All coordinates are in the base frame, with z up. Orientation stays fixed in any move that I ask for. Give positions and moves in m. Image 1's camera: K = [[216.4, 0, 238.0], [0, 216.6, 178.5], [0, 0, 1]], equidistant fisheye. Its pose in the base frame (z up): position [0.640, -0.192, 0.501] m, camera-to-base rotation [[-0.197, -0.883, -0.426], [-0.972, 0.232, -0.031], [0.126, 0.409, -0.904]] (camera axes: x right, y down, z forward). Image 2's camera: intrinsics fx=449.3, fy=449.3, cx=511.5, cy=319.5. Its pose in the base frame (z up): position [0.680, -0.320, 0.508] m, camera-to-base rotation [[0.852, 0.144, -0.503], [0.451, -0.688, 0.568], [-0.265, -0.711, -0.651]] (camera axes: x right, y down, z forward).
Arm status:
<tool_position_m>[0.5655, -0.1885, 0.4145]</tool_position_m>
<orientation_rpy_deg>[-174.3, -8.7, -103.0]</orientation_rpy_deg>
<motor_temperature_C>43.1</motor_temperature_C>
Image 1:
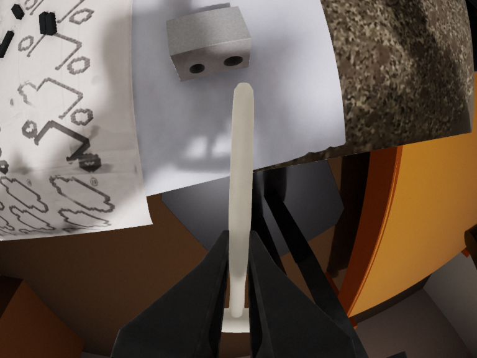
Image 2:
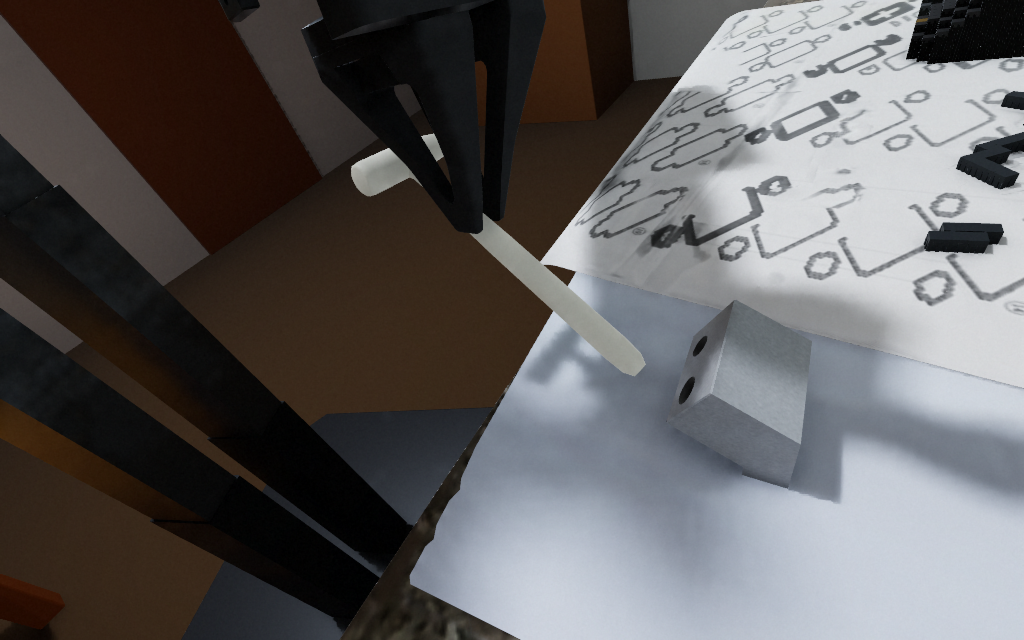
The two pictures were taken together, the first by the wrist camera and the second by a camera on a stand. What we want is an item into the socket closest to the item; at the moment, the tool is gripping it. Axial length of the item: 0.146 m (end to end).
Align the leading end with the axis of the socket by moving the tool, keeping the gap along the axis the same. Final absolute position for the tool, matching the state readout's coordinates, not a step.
[0.5658, -0.1863, 0.4150]
